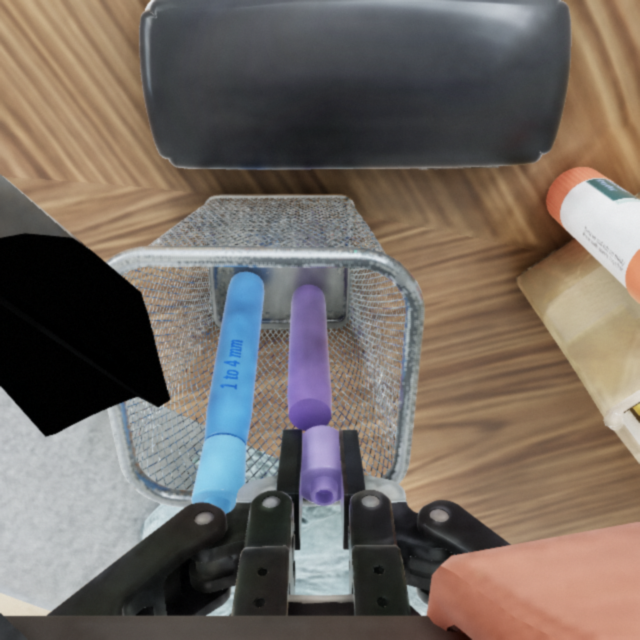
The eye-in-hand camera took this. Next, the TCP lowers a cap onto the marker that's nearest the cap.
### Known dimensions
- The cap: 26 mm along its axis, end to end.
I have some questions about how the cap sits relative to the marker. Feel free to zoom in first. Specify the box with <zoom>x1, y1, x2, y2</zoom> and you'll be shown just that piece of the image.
<zoom>240, 370, 400, 530</zoom>
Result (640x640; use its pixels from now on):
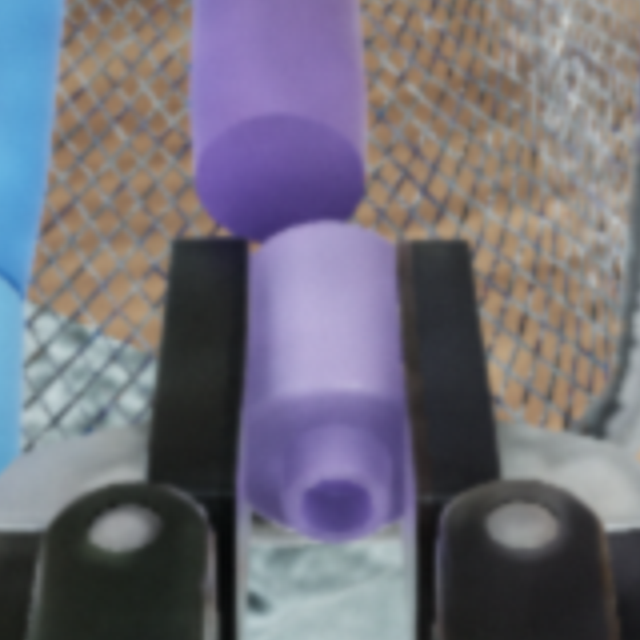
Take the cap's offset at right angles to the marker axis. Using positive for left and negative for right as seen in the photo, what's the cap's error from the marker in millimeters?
-4.4 mm
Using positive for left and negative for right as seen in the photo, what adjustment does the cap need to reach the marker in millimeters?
+4.4 mm
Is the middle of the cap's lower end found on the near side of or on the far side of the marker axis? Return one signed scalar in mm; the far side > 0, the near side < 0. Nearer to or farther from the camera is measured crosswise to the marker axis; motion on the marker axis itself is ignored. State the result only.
+6.9
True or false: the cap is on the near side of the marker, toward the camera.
False
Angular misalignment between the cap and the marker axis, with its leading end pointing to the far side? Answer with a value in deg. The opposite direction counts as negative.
-1
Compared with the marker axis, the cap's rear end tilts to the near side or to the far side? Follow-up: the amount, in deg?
1° to the far side
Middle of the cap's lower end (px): [327, 284]
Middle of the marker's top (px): [280, 181]
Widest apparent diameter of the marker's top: 173 px
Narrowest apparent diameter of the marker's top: 134 px
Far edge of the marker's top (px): [280, 248]
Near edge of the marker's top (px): [279, 112]
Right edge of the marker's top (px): [367, 181]
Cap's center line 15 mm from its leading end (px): [331, 407]
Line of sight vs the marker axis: 39°
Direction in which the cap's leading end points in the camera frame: [-0.02, -0.51, 0.86]
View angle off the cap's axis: 43°
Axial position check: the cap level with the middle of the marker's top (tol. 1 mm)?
No
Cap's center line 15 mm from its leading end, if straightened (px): [329, 406]
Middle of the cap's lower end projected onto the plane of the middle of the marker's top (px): [327, 240]
